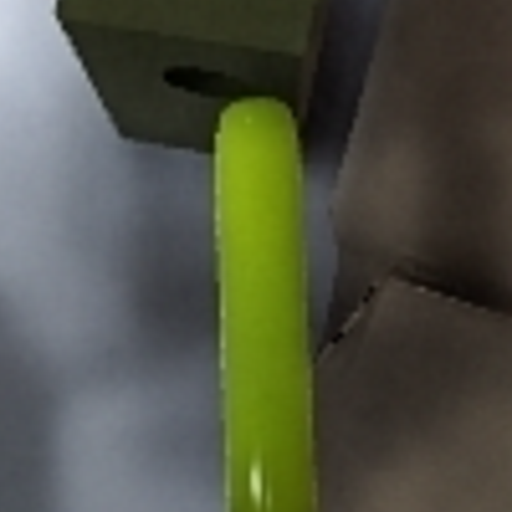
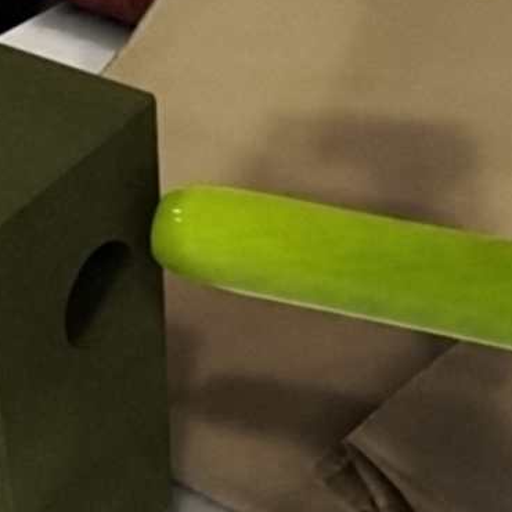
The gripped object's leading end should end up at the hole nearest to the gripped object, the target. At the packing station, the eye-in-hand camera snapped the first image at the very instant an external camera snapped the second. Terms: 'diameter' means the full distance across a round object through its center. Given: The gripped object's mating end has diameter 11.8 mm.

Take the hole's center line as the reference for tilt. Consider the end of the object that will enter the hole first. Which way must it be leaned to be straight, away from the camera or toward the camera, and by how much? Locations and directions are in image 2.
Away from the camera, 11°

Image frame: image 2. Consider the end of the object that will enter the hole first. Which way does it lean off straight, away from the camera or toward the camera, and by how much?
Toward the camera, 11°

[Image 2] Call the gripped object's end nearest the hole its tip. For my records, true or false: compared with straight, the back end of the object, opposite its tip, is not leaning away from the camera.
False

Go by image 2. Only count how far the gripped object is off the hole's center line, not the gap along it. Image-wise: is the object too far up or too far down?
Too far up

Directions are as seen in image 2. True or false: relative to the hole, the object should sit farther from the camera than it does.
False

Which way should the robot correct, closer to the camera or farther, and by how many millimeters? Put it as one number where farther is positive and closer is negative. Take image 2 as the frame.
-1 mm

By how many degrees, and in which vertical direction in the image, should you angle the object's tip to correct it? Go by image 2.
9° up

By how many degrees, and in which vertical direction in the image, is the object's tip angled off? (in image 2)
9° down

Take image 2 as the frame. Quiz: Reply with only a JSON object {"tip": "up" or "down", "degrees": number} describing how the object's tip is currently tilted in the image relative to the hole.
{"tip": "down", "degrees": 9}
